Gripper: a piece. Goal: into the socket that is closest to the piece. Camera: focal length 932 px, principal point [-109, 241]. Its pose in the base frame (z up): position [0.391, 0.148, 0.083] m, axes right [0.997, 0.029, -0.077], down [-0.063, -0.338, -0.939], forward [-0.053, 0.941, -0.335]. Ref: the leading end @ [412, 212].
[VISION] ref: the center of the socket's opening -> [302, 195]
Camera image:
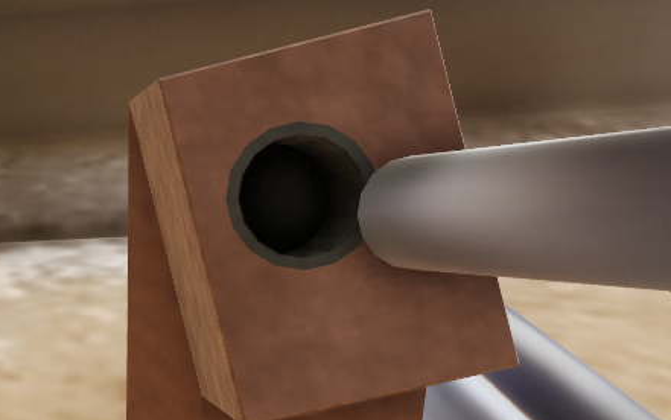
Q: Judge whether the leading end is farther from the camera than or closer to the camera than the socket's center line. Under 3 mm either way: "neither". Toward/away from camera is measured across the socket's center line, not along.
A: Farther

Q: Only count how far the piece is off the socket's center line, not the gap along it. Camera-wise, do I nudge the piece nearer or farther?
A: nearer

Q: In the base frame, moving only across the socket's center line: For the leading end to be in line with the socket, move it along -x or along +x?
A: -x

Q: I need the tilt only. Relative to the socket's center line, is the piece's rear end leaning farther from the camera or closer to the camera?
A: Farther

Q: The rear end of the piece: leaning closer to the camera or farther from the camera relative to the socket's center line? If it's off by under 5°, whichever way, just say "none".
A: Farther

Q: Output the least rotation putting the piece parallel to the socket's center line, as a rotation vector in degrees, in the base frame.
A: [-1, -2, -7]

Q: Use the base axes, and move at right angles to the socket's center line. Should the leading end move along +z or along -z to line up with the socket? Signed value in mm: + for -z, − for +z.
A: -2

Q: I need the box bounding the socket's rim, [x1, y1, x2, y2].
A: [238, 133, 366, 257]

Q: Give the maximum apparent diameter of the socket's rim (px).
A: 128

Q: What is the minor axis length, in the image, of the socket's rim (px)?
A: 122

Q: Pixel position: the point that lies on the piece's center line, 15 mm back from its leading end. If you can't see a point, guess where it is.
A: [519, 211]

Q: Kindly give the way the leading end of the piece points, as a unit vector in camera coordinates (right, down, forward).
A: [-0.05, -0.02, 1.00]

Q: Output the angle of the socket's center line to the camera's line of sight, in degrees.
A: 18.8

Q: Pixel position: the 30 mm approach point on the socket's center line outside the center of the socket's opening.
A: [436, 183]

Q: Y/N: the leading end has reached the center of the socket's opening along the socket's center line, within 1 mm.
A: No

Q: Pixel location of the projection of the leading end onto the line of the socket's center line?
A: [331, 193]

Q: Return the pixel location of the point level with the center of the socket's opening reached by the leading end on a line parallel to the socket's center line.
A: [376, 213]

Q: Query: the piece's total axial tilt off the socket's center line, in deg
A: 7.8
